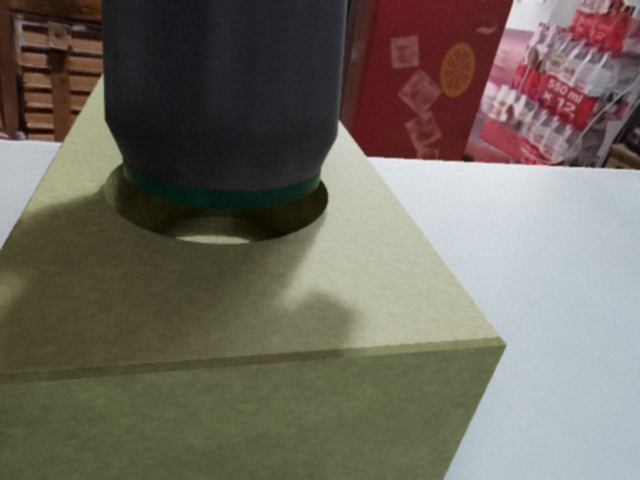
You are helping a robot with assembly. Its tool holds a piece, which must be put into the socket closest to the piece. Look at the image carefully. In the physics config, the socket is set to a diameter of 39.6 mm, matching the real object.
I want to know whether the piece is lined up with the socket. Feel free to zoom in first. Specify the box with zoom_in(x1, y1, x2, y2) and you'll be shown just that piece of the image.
zoom_in(30, 0, 420, 390)
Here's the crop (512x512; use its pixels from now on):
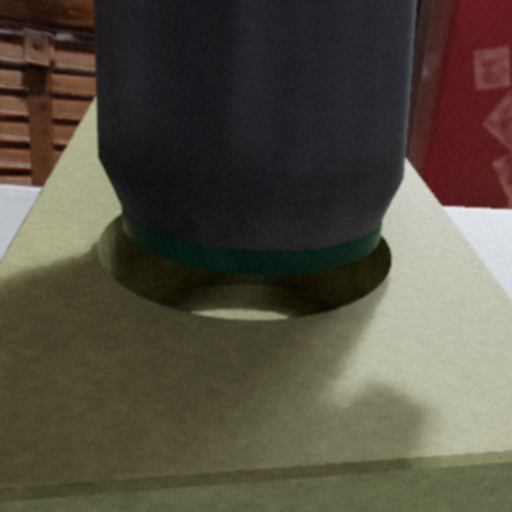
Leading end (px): [256, 222]
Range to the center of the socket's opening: 9.0 cm
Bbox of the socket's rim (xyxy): [97, 188, 391, 319]
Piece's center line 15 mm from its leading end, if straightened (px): [260, 112]

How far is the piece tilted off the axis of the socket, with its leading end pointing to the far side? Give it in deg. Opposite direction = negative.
-4

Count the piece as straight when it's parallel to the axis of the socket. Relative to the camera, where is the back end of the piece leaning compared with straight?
Away from the camera
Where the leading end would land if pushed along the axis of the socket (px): [256, 241]
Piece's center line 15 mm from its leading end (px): [259, 110]
